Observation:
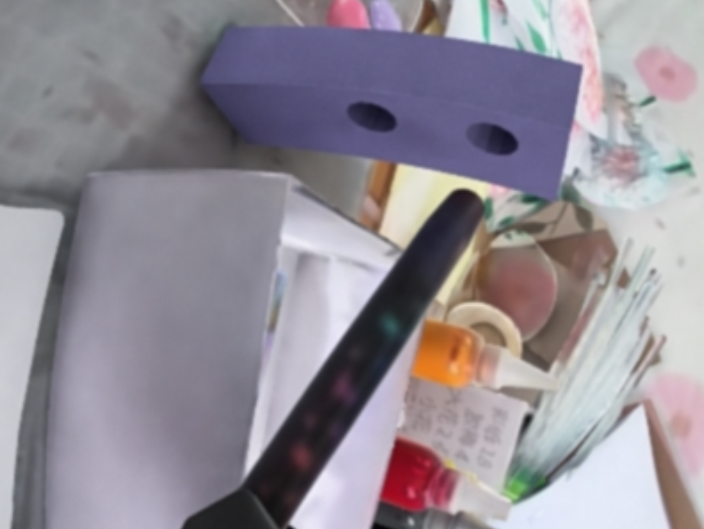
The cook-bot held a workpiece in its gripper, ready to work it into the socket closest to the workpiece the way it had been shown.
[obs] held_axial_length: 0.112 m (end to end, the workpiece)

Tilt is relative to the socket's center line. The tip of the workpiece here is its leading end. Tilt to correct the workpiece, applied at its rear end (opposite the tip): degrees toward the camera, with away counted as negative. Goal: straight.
-15°
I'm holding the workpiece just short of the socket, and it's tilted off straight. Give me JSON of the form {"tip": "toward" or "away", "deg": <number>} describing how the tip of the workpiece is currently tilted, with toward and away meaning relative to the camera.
{"tip": "away", "deg": 15}
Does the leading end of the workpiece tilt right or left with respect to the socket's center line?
right
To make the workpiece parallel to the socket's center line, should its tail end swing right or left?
right
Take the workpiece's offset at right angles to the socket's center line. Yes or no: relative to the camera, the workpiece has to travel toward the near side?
No
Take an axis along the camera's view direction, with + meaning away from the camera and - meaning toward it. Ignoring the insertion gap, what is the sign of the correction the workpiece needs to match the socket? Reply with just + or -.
+
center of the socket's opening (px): (491, 139)
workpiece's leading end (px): (471, 198)
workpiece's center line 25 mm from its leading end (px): (423, 267)
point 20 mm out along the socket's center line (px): (474, 200)
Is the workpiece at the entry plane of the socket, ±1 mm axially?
no
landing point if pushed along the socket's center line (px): (490, 130)
